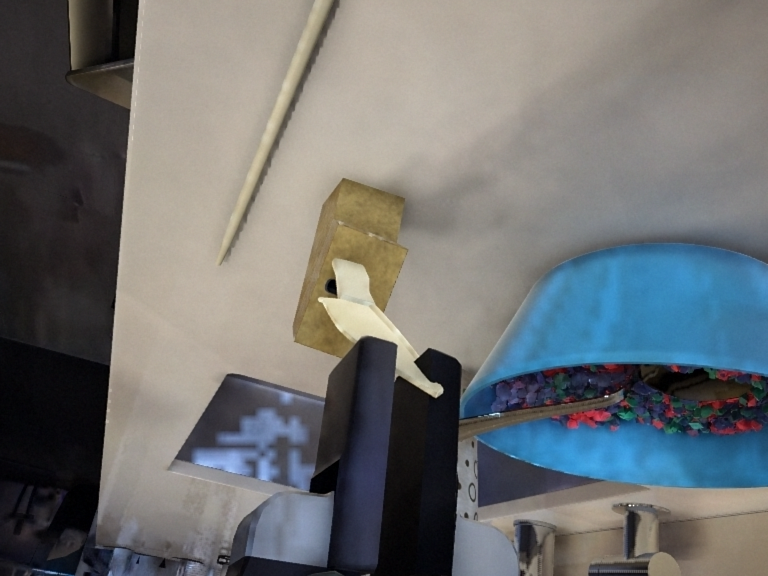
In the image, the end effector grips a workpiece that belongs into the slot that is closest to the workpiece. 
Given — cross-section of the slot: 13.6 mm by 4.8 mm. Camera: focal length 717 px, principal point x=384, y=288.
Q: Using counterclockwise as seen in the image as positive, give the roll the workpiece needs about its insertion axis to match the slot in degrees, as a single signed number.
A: -6

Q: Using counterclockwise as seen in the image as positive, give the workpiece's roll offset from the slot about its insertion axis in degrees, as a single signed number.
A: 6

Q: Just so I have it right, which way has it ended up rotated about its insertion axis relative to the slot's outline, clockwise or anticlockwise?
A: Anticlockwise

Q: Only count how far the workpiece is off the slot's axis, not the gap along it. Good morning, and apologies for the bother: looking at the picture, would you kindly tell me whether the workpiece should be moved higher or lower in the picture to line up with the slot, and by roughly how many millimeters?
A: Lower, by 10 mm

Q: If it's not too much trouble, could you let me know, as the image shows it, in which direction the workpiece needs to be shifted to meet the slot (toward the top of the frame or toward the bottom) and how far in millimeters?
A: Toward the bottom of the frame, 10 mm

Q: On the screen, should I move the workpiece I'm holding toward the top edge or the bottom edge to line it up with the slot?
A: bottom

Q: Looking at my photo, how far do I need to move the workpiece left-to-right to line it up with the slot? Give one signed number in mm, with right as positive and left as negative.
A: -1 mm

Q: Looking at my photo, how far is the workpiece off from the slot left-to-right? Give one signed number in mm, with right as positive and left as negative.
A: +1 mm
